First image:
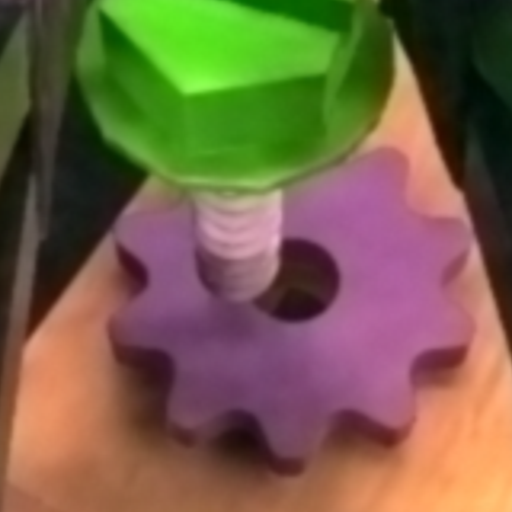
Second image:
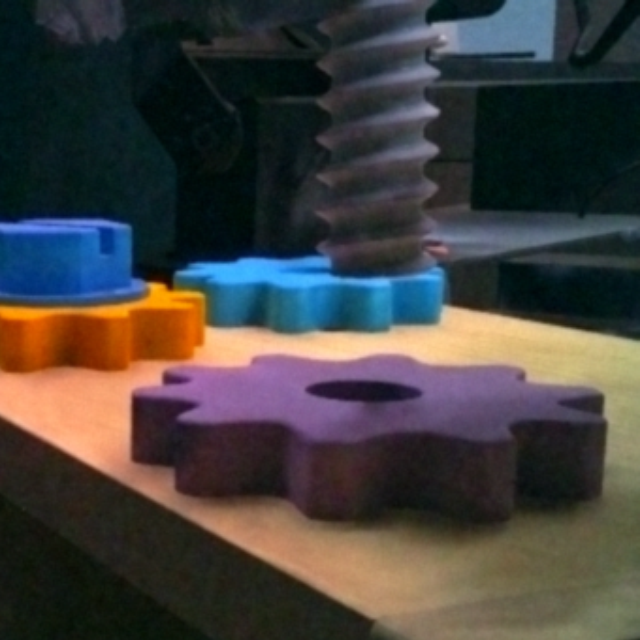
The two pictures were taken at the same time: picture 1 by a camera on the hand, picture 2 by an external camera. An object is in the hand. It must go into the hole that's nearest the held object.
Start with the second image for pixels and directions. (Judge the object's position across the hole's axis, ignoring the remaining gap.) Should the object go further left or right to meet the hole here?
left
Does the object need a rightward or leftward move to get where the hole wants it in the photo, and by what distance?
Leftward, 1.5 mm
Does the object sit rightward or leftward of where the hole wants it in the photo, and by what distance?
Rightward, 1.5 mm
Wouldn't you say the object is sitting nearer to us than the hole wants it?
Yes
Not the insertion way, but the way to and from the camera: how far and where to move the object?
9.2 mm farther from the camera
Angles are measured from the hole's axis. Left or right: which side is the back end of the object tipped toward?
Left
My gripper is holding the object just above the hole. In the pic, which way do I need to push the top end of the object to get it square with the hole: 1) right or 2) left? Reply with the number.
1
